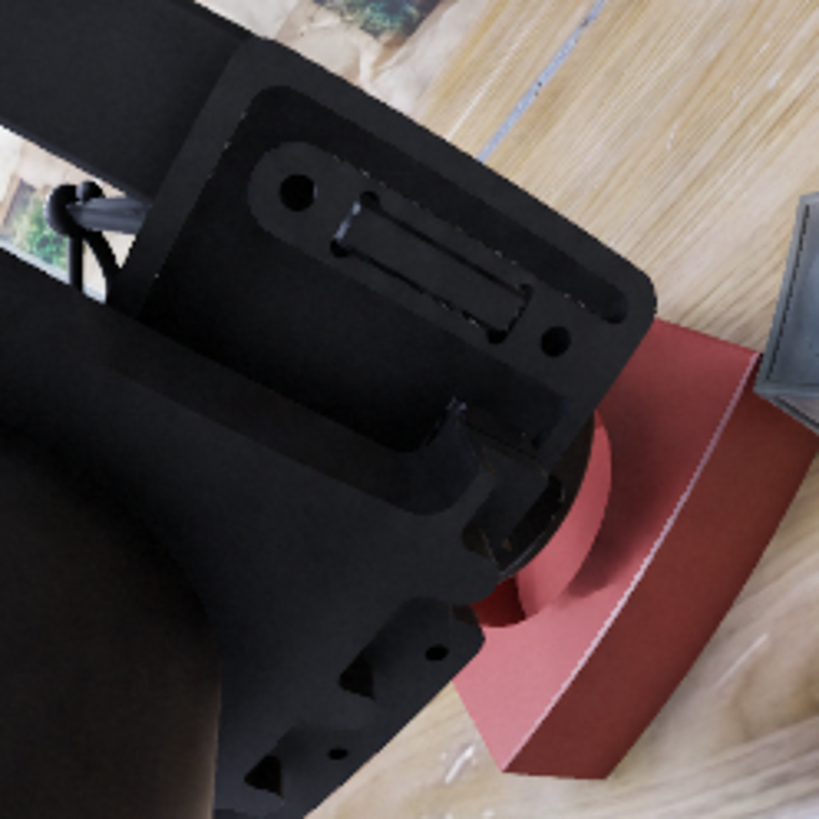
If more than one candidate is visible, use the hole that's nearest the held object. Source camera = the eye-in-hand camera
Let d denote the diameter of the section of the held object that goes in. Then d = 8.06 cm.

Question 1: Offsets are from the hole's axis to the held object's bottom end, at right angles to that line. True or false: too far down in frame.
False
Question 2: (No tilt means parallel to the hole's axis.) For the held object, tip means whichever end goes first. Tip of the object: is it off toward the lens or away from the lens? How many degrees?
Away from the lens, 4°
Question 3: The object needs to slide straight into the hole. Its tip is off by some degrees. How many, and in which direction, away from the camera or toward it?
4 degrees, away from the camera.
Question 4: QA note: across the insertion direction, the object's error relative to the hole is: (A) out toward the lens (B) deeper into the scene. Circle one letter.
A
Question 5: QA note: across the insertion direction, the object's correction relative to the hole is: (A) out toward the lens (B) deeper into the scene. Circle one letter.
B
